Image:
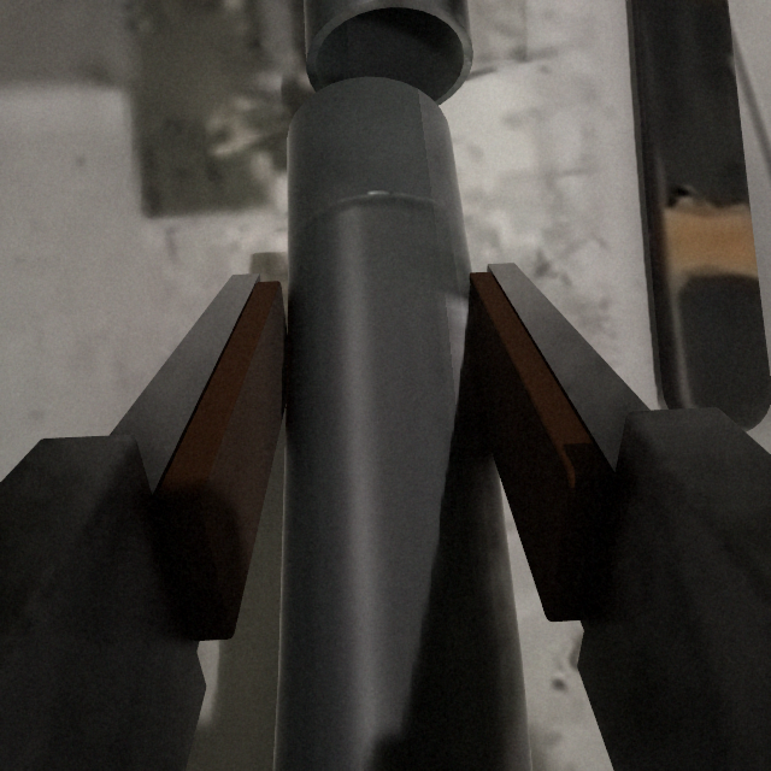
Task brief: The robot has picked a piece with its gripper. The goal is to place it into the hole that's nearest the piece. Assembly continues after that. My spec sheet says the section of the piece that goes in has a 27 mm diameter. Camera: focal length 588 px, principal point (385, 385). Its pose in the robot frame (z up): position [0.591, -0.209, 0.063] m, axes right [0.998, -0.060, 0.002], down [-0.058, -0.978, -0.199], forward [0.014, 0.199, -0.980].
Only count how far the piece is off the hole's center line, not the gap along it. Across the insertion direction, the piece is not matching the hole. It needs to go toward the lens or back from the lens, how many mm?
Back from the lens, 14.9 mm.
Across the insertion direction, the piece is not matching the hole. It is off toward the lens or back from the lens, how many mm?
Toward the lens, 14.9 mm.
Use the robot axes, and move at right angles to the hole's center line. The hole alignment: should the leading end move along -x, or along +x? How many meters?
+x, 0.0051 m
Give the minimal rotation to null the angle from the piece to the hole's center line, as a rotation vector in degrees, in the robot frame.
[13, 0, 1]
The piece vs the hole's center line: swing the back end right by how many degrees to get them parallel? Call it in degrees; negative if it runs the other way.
0.5
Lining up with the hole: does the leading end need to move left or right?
Right
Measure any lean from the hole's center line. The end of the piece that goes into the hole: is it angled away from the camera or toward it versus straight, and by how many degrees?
Away from the camera, 13.5°
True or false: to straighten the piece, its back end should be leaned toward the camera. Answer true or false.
false
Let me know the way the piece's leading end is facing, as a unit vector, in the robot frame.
[0.02, 0.98, -0.21]
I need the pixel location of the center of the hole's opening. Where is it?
(389, 65)
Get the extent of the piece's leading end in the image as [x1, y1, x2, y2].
[287, 75, 450, 204]
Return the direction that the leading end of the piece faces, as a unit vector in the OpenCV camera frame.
[-0.04, -0.91, 0.40]
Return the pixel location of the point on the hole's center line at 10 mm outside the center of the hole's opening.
(392, 111)
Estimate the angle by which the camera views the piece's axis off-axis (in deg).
44.1°
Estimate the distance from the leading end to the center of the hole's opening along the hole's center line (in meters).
0.0270 m
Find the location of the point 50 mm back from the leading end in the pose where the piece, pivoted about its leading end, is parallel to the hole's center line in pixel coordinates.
(388, 451)
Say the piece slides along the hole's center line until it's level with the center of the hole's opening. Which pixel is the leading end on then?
(361, 6)
